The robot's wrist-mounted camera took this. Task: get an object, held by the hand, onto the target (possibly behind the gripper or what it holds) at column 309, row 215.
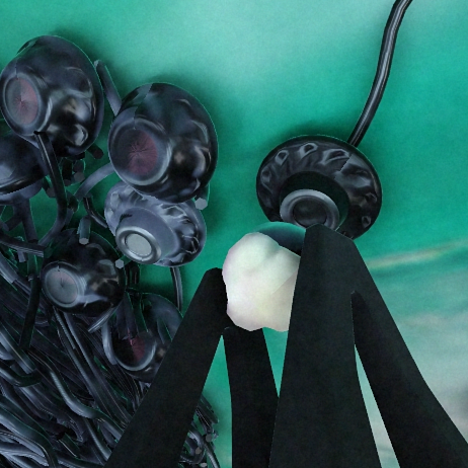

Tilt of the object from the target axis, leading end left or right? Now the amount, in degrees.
Right, 6°

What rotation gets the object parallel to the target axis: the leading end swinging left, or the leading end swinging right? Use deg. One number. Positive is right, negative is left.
-6

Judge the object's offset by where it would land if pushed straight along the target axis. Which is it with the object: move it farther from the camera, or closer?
Move it farther from the camera, 0.9 mm.
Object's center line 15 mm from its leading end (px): (265, 302)
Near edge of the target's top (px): (317, 191)
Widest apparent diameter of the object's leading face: 99 px
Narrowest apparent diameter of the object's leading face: 70 px
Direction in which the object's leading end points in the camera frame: [0.40, -0.48, 0.78]
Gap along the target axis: 22.9 mm
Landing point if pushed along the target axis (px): (305, 211)
